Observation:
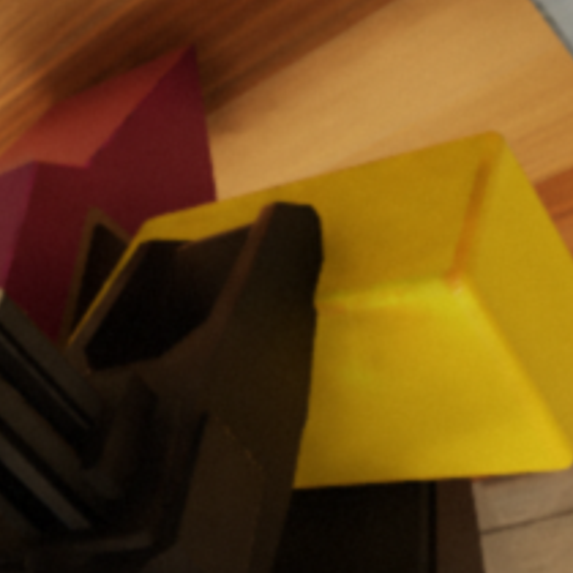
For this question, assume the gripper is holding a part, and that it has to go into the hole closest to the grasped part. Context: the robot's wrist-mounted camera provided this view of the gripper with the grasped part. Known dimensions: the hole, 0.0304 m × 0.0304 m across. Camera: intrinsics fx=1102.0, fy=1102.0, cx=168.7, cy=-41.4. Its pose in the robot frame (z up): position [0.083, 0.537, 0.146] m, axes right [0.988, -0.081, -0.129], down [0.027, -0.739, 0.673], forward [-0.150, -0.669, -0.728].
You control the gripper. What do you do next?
Tilt the part's tail end 4 deg toward the top of the picture and 3 deg further from the camera, pivoting on its leading end. Roll it 18 deg anticlockwise, as seen from its tail end. Then push it straight in.

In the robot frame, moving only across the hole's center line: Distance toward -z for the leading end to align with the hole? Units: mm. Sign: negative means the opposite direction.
-0.2

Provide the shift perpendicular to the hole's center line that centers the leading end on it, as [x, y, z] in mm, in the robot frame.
[0.0, 0.0, 0.2]

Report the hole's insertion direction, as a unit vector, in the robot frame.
[-0.83, -0.55, 0.00]

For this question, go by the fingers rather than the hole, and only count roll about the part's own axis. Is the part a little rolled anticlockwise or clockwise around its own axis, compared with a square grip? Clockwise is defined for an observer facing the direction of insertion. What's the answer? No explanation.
Clockwise

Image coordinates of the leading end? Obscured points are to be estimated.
[153, 352]

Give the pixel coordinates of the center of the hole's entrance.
[141, 357]

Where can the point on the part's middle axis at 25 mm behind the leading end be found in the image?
[292, 329]

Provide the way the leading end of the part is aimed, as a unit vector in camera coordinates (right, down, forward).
[-0.76, 0.33, 0.56]

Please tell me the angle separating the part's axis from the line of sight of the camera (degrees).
50 deg

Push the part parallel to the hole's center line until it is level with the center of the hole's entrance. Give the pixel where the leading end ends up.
[141, 356]
